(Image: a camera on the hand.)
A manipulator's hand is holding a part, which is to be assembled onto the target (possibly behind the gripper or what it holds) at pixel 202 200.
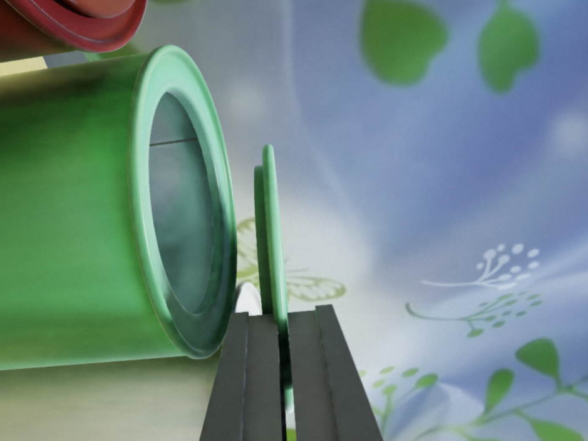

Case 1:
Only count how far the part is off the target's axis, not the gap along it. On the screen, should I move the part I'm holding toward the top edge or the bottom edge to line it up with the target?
top
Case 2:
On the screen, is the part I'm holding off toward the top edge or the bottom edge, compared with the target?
bottom
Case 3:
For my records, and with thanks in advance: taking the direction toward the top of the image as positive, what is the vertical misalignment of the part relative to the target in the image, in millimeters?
-27.3 mm
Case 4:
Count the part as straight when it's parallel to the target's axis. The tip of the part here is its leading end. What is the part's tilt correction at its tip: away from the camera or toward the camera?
The tip needs 7° away from the camera.
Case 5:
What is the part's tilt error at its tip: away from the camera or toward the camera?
The tip is off by 7° toward the camera.
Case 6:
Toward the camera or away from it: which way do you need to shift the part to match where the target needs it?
Toward
